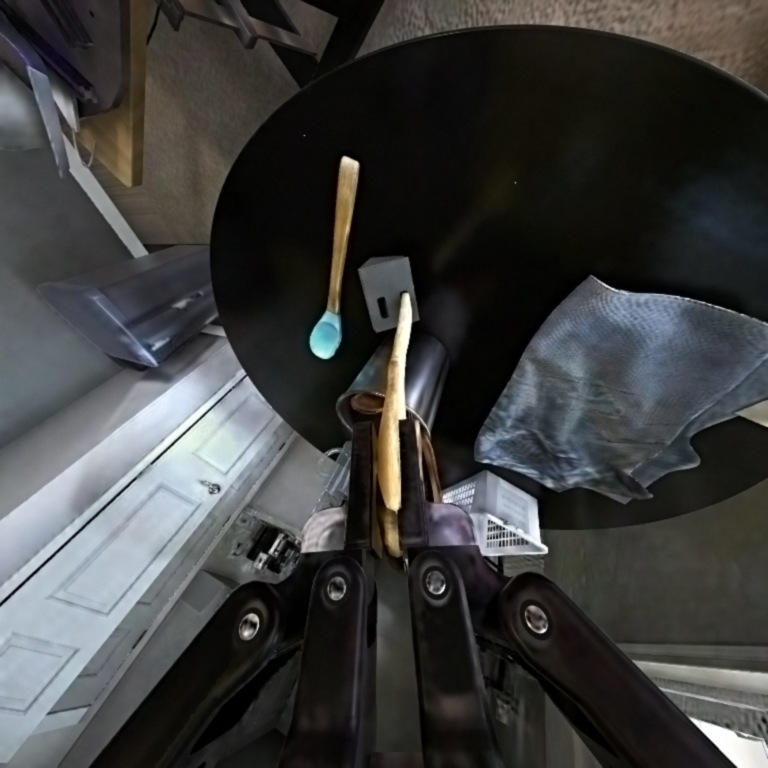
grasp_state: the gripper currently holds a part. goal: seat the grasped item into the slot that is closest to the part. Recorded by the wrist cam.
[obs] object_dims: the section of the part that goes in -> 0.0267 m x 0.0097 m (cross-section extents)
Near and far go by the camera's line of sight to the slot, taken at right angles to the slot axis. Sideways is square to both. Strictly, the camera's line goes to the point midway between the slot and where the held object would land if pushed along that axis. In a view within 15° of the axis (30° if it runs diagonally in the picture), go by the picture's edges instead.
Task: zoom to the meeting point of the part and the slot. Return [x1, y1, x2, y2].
[370, 270, 470, 370]
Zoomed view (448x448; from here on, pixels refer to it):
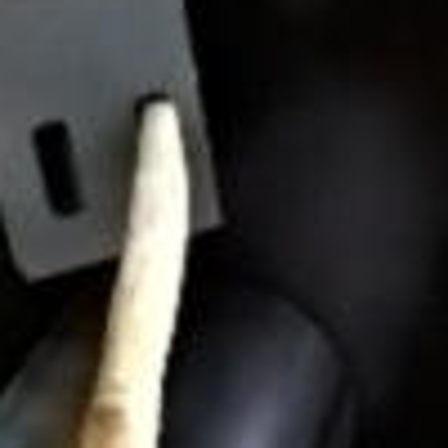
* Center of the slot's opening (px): [159, 142]
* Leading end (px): [165, 147]
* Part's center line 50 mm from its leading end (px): [160, 195]
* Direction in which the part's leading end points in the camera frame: [0.10, -0.51, 0.85]
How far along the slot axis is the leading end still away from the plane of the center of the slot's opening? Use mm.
Unclear from this far: probably 0 to 36 mm. A closer look would settle it.
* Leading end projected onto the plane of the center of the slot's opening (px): [158, 143]
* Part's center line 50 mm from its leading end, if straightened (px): [215, 174]
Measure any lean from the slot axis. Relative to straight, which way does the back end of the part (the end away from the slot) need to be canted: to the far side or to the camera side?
Far side
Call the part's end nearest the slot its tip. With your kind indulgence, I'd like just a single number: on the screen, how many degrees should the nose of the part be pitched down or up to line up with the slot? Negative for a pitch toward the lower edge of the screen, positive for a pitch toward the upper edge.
-12°
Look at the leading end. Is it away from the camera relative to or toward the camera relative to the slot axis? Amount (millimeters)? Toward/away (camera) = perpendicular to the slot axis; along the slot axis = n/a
Toward, 0.2 mm
